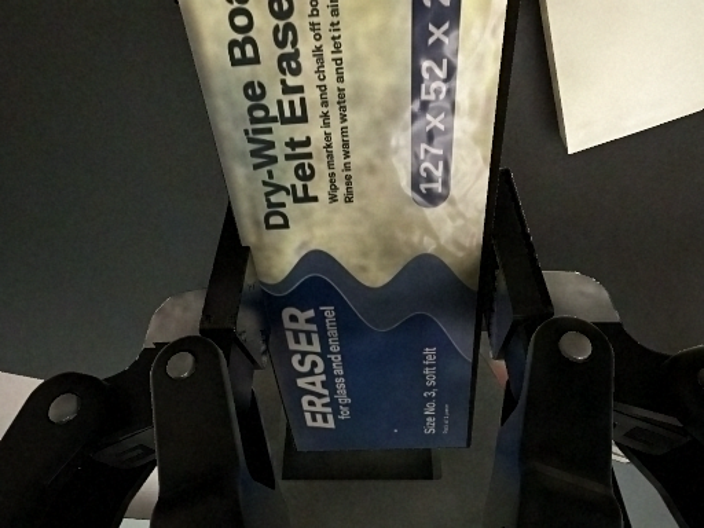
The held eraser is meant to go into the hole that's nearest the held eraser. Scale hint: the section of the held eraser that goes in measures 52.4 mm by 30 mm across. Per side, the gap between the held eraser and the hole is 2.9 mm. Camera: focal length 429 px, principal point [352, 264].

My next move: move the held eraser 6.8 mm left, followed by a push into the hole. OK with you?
Not yet. Swing the held eraser's rear end 5° right and 22° down in the image, pivoting on its leading end. Then make that move, and slide it straight in.

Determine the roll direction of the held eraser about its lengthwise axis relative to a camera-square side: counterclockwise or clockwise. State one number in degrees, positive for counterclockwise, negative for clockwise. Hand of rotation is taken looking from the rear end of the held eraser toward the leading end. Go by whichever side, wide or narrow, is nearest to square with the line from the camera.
-2
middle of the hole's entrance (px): [358, 426]
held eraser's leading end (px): [381, 408]
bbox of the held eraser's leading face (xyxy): [294, 370, 473, 453]
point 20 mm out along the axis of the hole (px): [360, 410]
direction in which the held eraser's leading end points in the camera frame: [0.08, 0.83, 0.56]
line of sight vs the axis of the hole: 13°
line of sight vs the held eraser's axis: 37°

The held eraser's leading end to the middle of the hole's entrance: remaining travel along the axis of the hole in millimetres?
Unclear from nearly end-on: probably 20 to 38 mm. A side view would help.
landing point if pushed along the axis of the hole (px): [377, 425]
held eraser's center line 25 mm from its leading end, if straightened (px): [387, 383]
